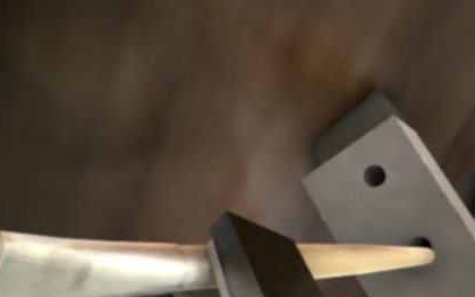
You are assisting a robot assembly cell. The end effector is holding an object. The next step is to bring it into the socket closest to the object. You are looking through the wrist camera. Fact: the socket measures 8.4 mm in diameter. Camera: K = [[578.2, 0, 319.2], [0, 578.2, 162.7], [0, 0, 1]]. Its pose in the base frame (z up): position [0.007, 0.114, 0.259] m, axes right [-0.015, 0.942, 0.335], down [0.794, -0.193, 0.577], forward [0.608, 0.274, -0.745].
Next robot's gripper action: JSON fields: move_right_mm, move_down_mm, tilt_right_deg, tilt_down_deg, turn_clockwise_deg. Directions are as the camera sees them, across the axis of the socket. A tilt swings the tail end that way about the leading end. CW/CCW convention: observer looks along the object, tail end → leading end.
{"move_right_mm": -4.3, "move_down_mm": -2.3, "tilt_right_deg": 8, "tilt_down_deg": 2, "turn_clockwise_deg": 0}

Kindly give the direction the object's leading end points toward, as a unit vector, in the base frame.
[0.62, 0.66, -0.42]

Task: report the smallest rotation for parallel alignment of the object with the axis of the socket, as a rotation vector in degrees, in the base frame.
[-6, 3, -4]

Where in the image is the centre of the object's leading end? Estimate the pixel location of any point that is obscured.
(428, 255)

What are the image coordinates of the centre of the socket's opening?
(419, 248)

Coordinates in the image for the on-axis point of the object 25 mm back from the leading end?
(403, 257)

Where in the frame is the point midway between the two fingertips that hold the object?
(225, 267)

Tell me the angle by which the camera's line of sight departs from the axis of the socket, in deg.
11.3

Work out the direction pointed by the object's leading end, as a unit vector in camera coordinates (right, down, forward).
[0.47, 0.12, 0.87]

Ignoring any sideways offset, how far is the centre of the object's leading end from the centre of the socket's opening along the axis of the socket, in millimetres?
Can't tell exactly from nearly end-on: about 0 to 21 mm. A look from the side would settle it.

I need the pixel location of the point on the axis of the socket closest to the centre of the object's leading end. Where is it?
(416, 249)

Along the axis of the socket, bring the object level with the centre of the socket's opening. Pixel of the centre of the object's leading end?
(432, 254)
